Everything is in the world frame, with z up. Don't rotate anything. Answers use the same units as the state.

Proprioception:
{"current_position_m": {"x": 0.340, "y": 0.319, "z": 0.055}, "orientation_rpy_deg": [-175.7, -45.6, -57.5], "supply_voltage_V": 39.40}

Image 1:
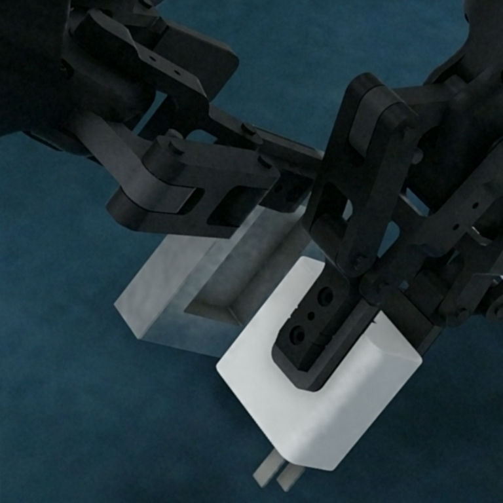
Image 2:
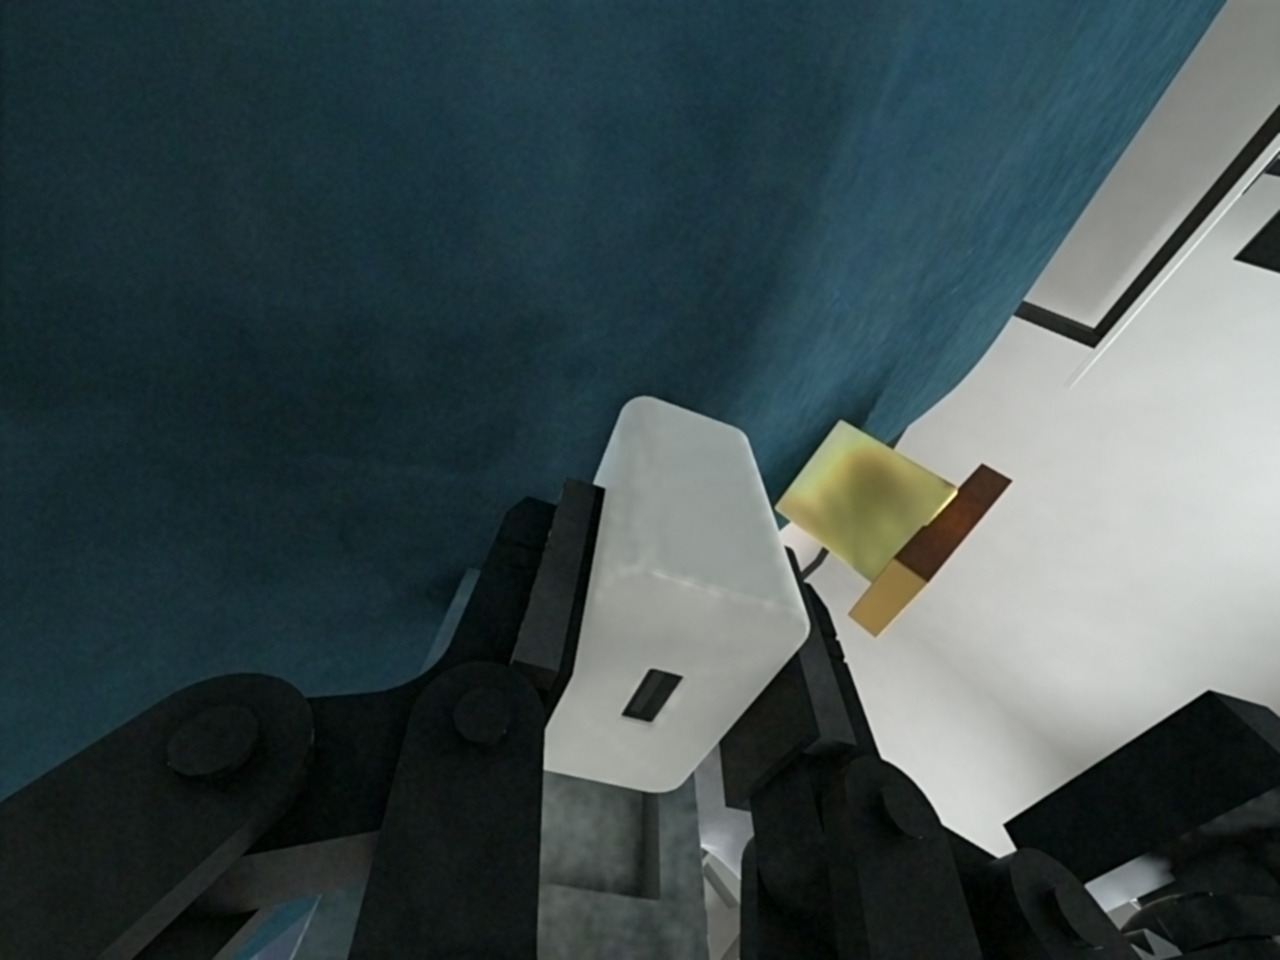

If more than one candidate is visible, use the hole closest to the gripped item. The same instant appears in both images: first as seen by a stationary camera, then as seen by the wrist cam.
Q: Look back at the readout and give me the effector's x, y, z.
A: {"x": 0.340, "y": 0.319, "z": 0.055}
